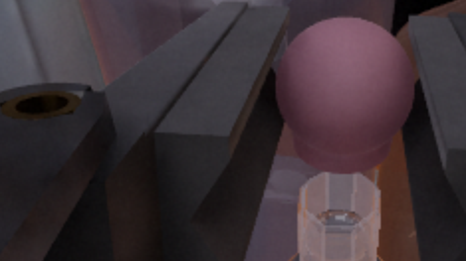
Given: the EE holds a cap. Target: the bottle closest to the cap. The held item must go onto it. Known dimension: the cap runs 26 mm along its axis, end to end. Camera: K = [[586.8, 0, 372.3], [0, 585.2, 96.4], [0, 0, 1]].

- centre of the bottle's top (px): [340, 197]
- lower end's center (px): [342, 141]
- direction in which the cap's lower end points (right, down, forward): [-0.08, 0.82, 0.56]
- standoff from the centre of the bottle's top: 16.5 mm
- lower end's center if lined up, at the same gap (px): [343, 141]
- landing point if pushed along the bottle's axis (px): [339, 197]
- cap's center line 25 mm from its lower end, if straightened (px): [347, 34]
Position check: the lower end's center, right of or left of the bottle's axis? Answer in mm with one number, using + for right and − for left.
-0.2
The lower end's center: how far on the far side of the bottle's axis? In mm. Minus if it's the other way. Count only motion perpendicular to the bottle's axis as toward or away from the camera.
-0.1
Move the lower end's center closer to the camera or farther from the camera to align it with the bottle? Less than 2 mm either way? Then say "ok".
ok
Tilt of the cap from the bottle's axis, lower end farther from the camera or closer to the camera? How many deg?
closer, 4°
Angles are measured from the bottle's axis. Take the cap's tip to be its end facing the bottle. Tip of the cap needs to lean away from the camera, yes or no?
Yes
